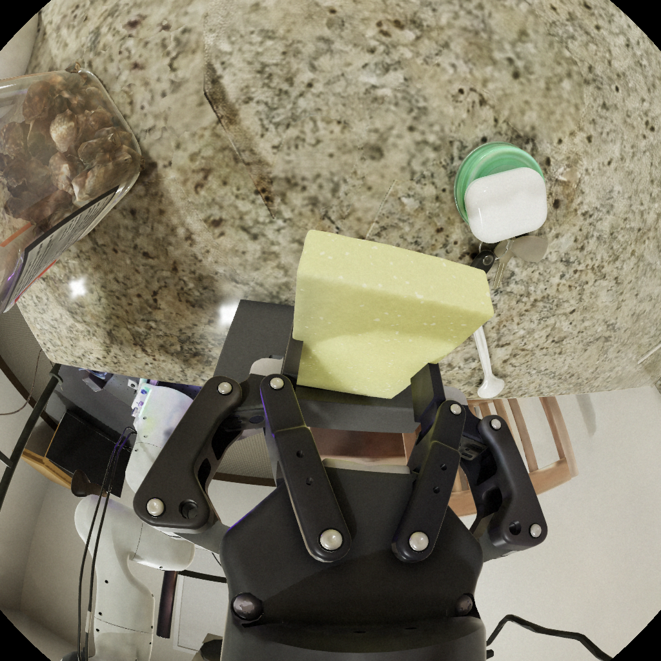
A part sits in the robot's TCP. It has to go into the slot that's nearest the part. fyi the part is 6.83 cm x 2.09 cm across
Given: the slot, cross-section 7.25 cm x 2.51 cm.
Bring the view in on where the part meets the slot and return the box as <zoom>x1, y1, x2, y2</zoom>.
<zoom>160, 180, 480, 500</zoom>
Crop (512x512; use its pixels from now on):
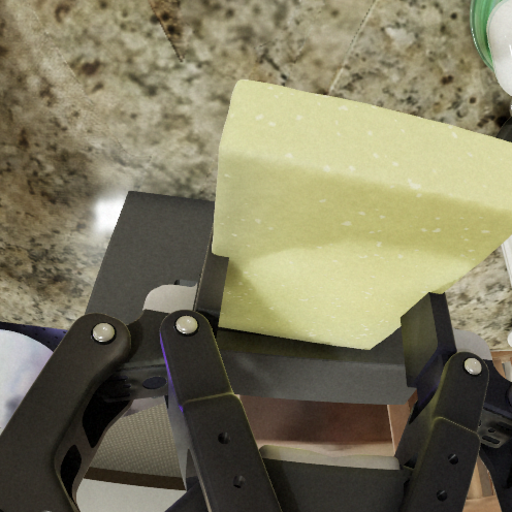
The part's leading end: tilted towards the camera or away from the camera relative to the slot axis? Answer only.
away
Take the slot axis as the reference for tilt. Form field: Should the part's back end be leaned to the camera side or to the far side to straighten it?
The back end should be leaned 21° to the far side.
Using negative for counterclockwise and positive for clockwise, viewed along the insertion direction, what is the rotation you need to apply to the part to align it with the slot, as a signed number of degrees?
-4°
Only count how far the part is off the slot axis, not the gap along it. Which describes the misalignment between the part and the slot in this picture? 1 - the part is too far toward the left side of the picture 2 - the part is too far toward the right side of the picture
2
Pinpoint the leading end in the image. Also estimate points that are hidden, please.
[293, 316]
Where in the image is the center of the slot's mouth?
[257, 311]
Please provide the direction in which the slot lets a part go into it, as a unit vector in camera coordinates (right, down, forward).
[-0.17, 0.73, 0.66]
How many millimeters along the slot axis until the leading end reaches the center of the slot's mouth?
4.1 mm
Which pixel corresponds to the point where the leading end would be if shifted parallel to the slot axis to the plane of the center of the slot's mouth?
[291, 322]
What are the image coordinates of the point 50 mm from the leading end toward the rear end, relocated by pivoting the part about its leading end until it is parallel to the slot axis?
[322, 224]
